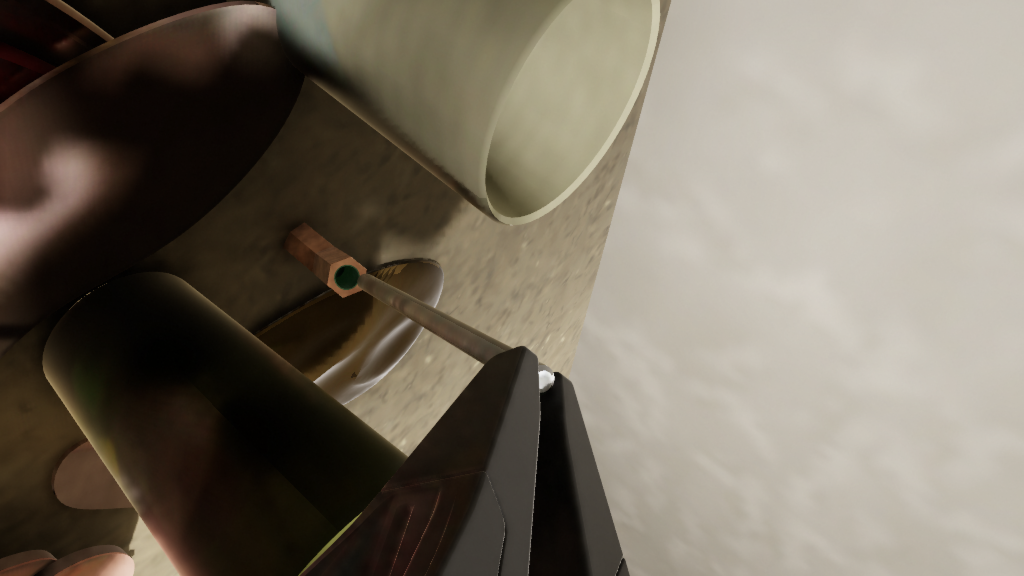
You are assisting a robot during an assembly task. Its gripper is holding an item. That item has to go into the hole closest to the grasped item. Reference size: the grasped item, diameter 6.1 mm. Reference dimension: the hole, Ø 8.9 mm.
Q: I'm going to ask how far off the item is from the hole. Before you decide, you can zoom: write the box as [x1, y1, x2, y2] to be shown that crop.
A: [300, 230, 400, 330]
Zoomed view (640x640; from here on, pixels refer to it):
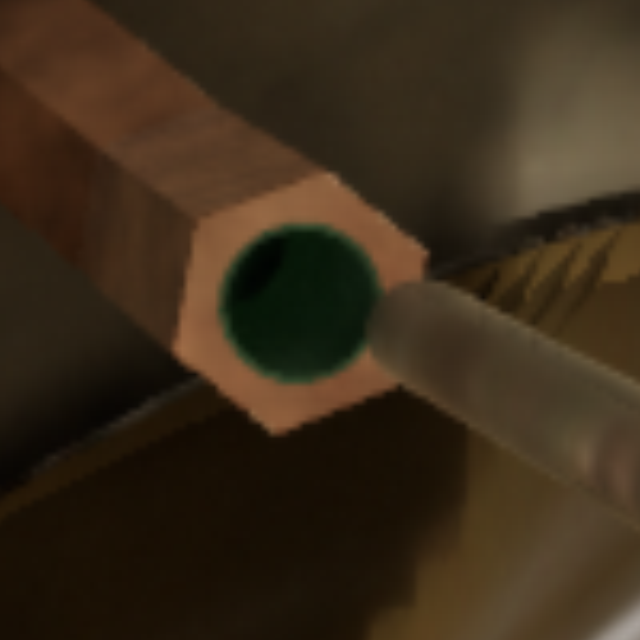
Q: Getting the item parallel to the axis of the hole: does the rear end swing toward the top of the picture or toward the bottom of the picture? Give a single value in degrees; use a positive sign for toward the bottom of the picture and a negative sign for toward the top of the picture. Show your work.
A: Leading end at (415, 329)
30 mm back along its center line: (560, 410)
If it were straight, that would be at (553, 425)
The difference has a component of 13.6 px toward the top of the picture
At about 18.98 px/mm, that's 13.6 / 18.98 = 0.7 mm
Its rear end leans asin(0.7 / 30) = 1° that way, so its leading end points toward the bottom of the picture
Answer: +1
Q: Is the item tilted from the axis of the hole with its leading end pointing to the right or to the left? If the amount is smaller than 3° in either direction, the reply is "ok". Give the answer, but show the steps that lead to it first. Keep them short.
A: Leading end at (415, 329)
30 mm back along its center line: (560, 410)
If it were straight, that would be at (553, 425)
The difference has a component of 7.0 px to the right
At about 19.06 px/mm, that's 7.0 / 19.06 = 0.4 mm
Its rear end leans asin(0.4 / 30) = 1° that way, so its leading end points to the left
Answer: ok
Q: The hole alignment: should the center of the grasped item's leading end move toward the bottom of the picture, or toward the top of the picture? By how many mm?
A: down, 0.3 mm
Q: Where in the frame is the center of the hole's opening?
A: (301, 303)
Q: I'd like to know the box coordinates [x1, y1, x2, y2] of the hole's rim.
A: [226, 230, 375, 375]
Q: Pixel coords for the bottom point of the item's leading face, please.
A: (418, 382)
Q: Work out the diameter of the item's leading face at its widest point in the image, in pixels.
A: 107 px
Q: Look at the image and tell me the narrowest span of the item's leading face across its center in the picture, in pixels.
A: 103 px
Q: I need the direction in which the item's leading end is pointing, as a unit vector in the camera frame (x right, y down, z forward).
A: [-0.44, -0.15, 0.89]
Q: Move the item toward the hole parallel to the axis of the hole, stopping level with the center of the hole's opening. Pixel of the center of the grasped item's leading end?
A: (363, 293)
